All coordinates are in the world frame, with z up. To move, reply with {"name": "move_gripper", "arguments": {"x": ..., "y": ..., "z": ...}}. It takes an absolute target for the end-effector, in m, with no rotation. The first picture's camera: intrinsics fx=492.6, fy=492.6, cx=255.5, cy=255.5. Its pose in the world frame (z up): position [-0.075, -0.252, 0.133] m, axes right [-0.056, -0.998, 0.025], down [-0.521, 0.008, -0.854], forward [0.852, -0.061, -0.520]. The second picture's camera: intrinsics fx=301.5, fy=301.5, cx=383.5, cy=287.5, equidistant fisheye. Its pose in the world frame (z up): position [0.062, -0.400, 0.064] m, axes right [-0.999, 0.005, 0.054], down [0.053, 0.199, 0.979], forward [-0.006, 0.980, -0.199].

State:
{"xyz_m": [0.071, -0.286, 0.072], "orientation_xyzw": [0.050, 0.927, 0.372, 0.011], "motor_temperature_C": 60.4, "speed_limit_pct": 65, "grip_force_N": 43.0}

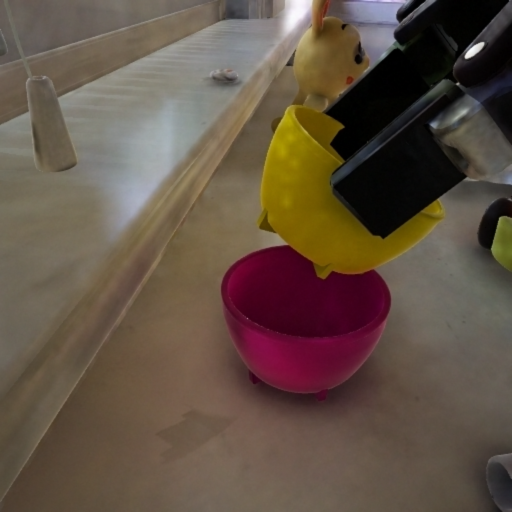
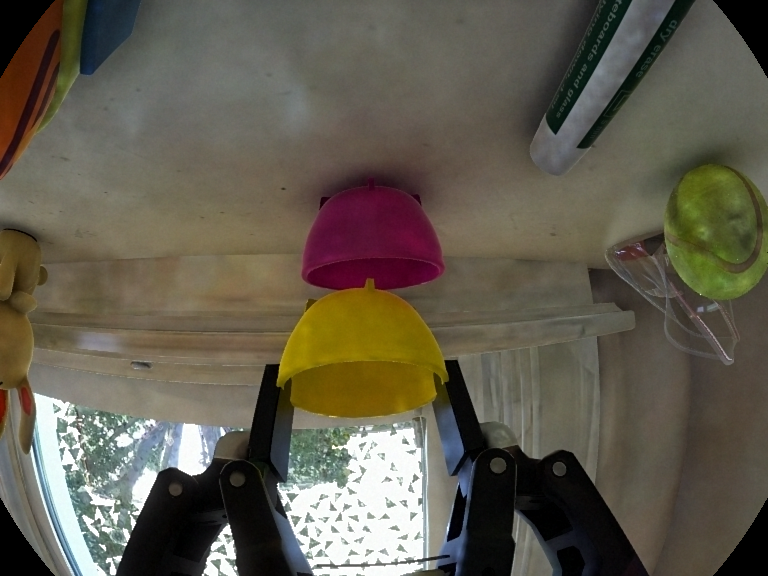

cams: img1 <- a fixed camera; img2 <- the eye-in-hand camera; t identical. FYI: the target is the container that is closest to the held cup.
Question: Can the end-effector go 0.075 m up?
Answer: {"name": "move_gripper", "arguments": {"x": 0.071, "y": -0.286, "z": 0.147}}
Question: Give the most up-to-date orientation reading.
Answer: [0.050, 0.927, 0.372, 0.011]
